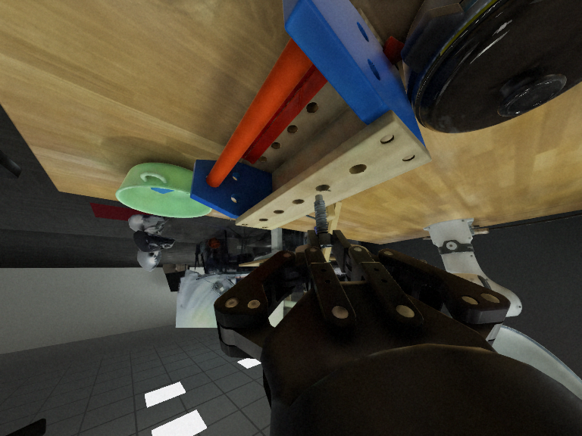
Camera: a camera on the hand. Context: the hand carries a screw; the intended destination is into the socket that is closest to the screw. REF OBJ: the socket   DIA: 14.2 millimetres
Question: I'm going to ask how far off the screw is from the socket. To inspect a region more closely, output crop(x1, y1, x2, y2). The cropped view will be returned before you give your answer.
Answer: crop(260, 160, 360, 260)
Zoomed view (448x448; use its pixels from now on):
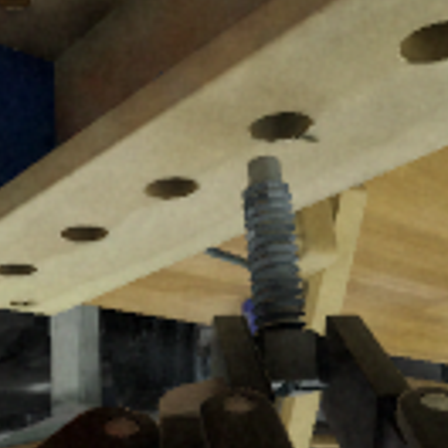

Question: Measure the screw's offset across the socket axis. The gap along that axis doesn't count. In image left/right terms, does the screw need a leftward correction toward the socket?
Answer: No

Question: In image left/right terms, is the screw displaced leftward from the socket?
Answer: Yes

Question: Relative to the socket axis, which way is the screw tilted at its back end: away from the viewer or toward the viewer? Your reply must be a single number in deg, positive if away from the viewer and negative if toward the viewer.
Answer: -0.7
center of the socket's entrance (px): (280, 127)
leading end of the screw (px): (263, 161)
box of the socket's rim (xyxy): [249, 112, 312, 142]
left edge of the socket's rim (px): (248, 132)
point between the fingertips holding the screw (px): (283, 359)
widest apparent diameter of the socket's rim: 64 px
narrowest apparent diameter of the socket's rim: 29 px
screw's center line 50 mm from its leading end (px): (285, 383)
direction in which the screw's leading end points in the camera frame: [-0.04, -0.94, 0.33]
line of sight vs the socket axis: 63.2°
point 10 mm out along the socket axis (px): (285, 167)
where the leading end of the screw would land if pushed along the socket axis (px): (259, 126)
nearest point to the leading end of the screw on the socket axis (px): (284, 163)
